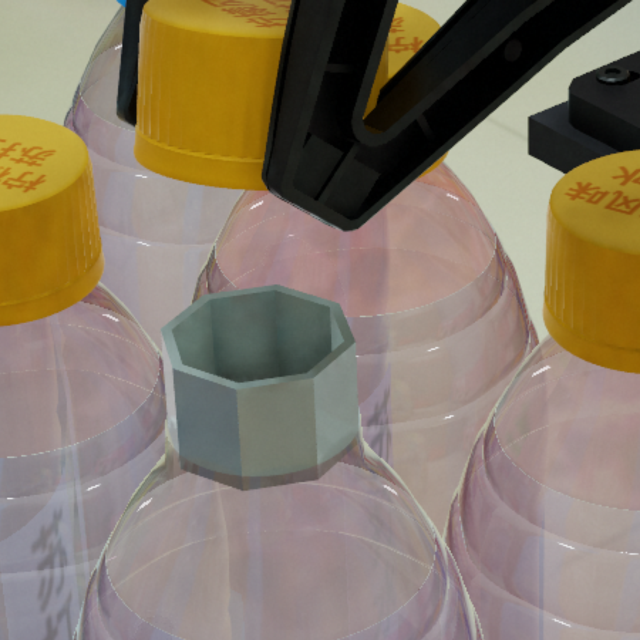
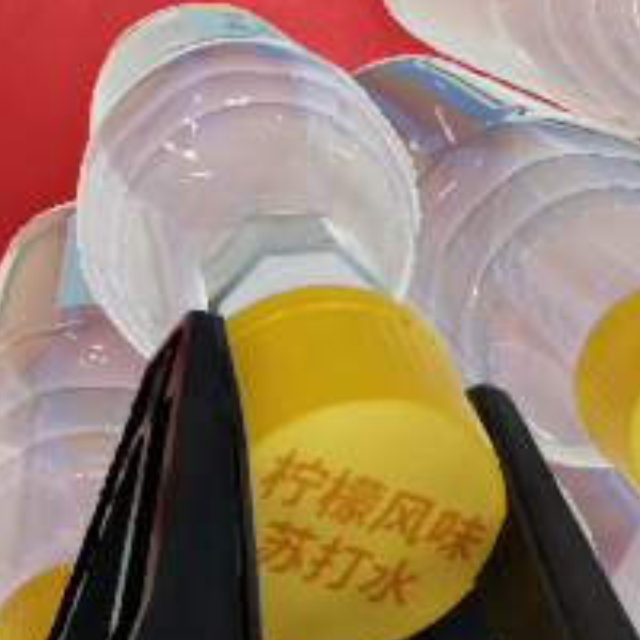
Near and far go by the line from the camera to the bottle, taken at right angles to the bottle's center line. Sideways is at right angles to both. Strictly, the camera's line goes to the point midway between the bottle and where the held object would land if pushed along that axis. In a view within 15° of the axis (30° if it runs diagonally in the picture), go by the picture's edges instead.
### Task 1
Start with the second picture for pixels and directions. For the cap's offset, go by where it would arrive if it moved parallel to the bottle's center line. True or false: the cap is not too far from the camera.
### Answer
True
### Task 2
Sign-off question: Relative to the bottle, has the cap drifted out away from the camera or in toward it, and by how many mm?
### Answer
In toward the camera, 2.8 mm
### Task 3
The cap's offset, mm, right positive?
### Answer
-2.6 mm
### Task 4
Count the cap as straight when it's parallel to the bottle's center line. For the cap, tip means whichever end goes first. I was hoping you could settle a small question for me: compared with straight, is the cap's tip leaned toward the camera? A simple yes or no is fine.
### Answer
Yes
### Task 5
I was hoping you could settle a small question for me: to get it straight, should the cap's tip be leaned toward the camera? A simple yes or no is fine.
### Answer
No
